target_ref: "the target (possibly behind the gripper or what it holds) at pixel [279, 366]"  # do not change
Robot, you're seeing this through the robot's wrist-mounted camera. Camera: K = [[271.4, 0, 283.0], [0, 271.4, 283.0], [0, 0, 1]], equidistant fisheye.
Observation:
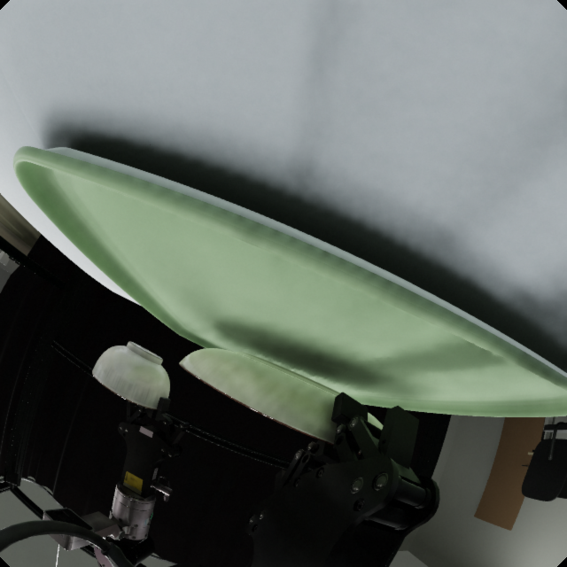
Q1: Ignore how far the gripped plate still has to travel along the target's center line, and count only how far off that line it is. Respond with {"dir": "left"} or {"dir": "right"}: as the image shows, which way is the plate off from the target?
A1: {"dir": "right"}
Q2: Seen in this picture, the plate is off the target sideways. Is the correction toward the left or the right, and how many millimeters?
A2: Toward the left, 19 mm
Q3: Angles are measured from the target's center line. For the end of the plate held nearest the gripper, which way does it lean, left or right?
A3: left
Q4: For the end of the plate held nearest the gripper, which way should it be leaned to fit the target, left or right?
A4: right
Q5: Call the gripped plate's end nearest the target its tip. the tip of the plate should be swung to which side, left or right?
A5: left
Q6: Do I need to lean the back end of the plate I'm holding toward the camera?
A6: No.
